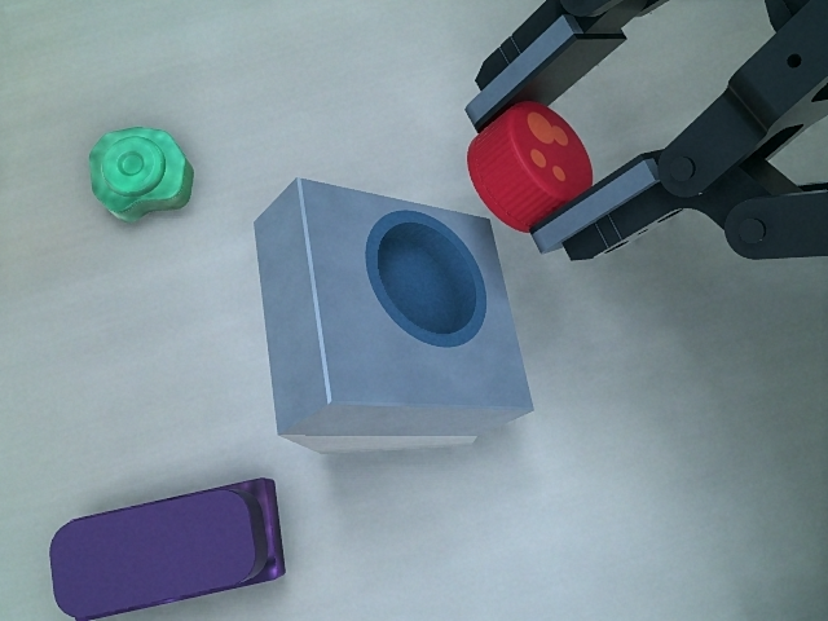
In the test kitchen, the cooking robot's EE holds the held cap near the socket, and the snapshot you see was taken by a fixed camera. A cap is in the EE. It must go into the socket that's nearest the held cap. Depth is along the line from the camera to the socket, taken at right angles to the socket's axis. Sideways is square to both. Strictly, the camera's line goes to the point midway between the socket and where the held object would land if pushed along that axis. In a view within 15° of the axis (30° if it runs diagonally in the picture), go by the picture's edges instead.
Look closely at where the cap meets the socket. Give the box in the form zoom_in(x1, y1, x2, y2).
zoom_in(270, 30, 630, 390)
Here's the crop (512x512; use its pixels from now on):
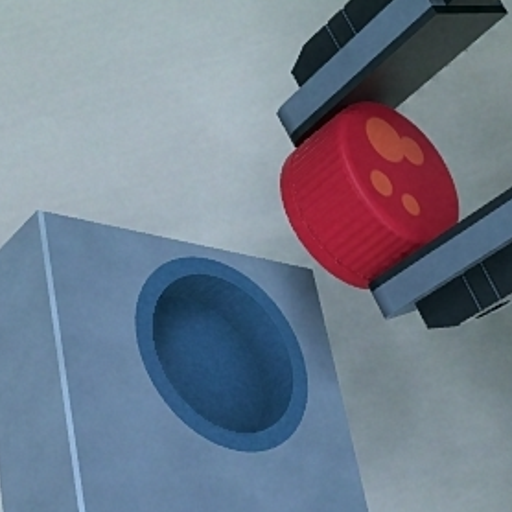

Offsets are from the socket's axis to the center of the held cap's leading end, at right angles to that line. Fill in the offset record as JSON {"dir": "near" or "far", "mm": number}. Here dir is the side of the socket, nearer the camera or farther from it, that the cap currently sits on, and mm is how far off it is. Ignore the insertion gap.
{"dir": "far", "mm": 16.3}

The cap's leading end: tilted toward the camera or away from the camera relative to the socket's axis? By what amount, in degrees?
toward, 1.0°

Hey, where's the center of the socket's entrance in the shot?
[225, 351]

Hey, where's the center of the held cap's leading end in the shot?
[342, 217]

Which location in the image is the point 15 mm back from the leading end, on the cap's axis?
[401, 173]

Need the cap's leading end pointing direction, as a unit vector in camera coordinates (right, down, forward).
[-0.59, 0.40, 0.70]

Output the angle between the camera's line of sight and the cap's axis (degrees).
56.1°

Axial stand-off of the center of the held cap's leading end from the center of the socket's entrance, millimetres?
27.3 mm

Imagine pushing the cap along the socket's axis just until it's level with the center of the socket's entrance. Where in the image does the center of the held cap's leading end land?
[249, 287]
